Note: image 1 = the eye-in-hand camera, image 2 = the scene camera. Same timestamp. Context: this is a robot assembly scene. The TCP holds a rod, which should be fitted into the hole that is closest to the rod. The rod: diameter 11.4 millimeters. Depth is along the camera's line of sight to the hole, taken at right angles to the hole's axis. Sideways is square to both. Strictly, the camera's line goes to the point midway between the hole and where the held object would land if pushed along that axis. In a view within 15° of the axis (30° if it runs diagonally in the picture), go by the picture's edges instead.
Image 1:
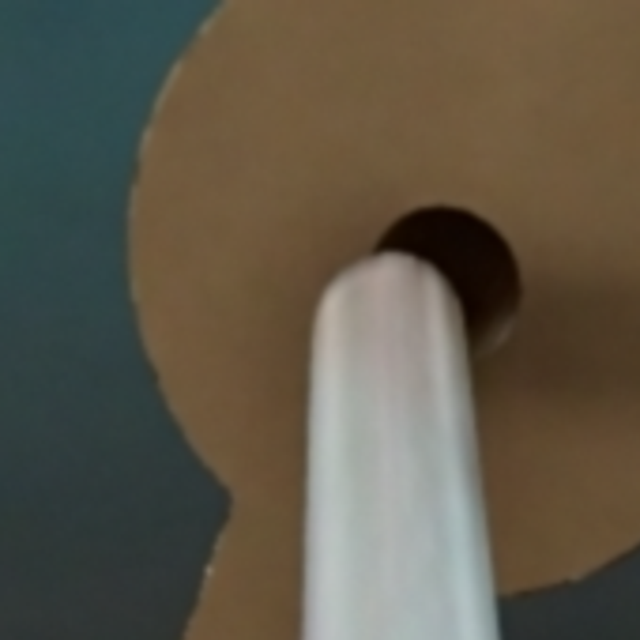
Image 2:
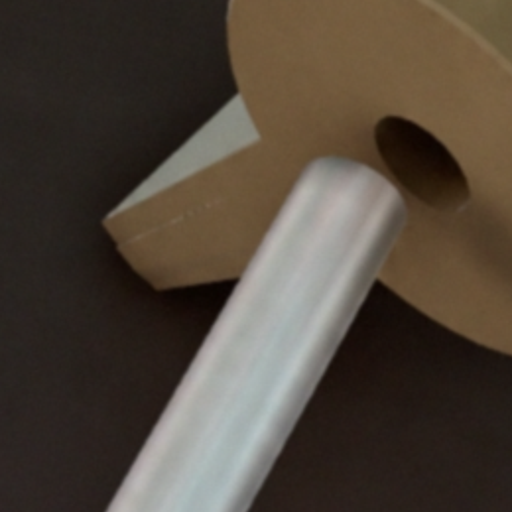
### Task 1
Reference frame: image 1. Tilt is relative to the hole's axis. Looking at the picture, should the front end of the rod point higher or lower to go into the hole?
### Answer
higher

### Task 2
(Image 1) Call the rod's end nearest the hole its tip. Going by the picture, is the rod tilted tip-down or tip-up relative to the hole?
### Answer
tip-down

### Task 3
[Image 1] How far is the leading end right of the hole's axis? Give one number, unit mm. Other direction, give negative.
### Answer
-2.6

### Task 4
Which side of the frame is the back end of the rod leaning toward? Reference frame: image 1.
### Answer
Right

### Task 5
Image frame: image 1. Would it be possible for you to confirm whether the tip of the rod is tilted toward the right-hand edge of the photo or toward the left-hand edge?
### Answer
It is tilted toward the left-hand edge.

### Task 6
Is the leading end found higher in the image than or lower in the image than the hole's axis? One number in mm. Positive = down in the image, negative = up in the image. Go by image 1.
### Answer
+0.9
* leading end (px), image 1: x=388, y=331
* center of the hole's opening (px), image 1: x=443, y=287
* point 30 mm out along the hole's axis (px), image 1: x=343, y=450
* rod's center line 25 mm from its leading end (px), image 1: x=392, y=441
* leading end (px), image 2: x=354, y=196
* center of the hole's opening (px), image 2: x=422, y=164
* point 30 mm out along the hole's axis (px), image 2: x=225, y=357
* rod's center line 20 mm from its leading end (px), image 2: x=270, y=345
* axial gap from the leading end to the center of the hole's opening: 7.2 mm
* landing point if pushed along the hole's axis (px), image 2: x=400, y=151
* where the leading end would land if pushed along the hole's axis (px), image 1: x=410, y=295

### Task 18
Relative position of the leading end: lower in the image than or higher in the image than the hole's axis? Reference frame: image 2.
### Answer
higher

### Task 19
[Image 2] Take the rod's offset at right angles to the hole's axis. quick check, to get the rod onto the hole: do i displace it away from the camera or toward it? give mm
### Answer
toward the camera, 1.3 mm
